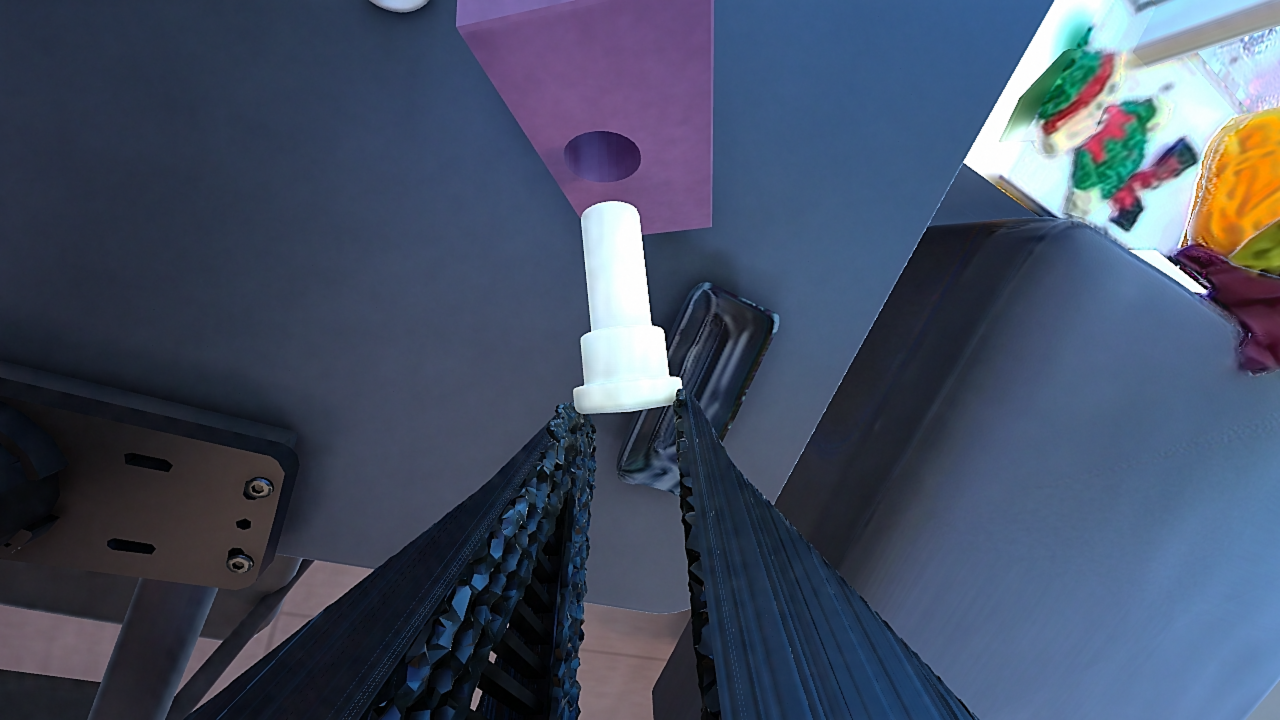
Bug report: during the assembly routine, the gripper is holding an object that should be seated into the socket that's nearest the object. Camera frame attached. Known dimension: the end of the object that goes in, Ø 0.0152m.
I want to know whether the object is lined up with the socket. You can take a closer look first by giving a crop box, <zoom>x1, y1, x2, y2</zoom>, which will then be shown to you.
<zoom>400, 0, 860, 460</zoom>
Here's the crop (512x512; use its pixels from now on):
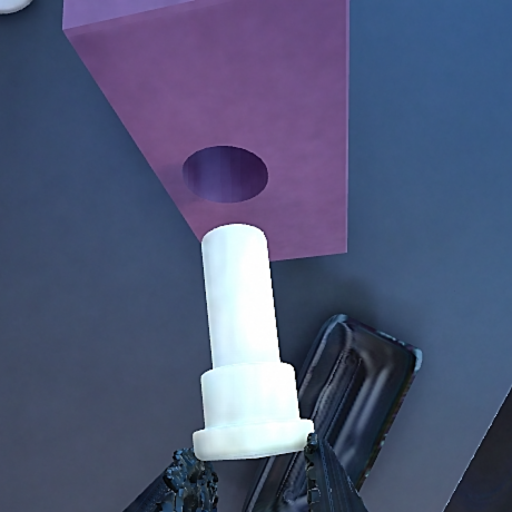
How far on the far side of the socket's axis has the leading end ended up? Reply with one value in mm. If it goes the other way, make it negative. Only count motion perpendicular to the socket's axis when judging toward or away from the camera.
-2.2
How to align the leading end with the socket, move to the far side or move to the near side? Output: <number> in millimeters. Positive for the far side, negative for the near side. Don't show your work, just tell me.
2.2
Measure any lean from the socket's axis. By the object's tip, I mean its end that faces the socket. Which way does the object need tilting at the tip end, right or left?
Right
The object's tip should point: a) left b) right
b
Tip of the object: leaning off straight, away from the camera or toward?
Toward
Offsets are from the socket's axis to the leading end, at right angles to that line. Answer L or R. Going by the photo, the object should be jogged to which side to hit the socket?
L
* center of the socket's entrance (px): (225,177)
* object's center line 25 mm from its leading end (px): (244,342)
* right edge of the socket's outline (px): (268,178)
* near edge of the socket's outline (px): (224,145)
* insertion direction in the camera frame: [-0.03, -0.99, 0.15]
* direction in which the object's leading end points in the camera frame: [-0.11, -0.99, 0.12]
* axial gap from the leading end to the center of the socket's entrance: 17.5 mm
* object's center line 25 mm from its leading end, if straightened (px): (235,341)
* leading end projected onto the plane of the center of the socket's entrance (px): (232,171)
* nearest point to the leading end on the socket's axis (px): (226,243)
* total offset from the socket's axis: 2.7 mm
